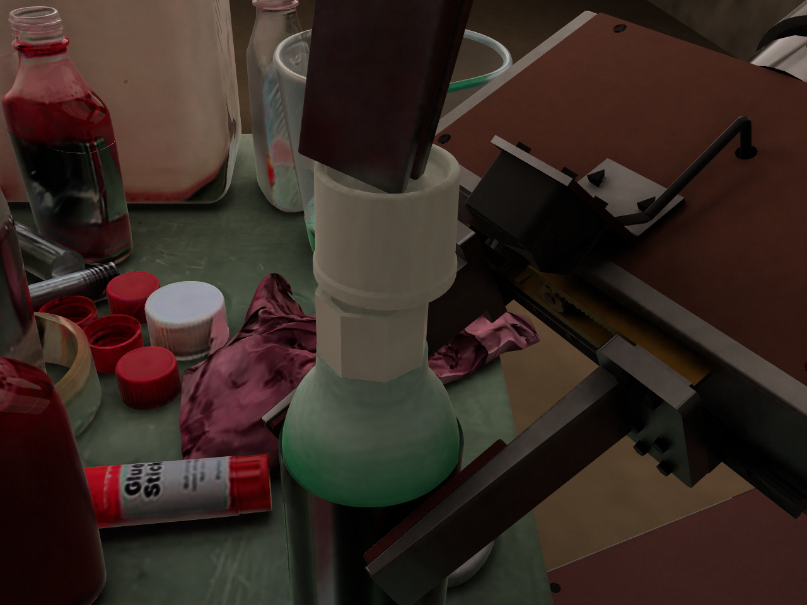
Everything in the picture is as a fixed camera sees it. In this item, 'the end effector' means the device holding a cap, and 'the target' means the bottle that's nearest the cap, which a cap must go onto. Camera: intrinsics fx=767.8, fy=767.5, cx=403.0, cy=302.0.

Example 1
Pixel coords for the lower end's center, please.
(385,272)

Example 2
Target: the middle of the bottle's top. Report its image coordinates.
(373,286)

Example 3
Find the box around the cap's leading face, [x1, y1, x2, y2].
[313, 236, 455, 314]

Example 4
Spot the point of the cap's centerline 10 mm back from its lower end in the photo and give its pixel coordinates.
(385,233)

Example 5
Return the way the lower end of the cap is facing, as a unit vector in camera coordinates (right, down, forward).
[-0.03, 0.82, 0.58]

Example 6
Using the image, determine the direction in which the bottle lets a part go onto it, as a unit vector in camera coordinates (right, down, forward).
[-0.04, 0.82, 0.57]

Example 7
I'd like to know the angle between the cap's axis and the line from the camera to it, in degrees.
56.9

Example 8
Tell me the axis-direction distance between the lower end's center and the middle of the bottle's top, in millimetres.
2.9

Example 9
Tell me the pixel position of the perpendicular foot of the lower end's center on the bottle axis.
(373,275)

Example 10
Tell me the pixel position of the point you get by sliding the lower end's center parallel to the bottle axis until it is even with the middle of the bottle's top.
(384,283)

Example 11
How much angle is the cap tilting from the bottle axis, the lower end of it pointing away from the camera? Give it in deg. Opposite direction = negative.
0.2

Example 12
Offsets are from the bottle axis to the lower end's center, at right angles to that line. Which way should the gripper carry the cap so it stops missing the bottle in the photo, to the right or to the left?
It should carry it to the left.

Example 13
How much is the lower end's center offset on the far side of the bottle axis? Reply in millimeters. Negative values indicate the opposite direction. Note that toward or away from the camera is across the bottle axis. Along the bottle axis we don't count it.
1.2

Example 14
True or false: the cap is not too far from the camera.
False
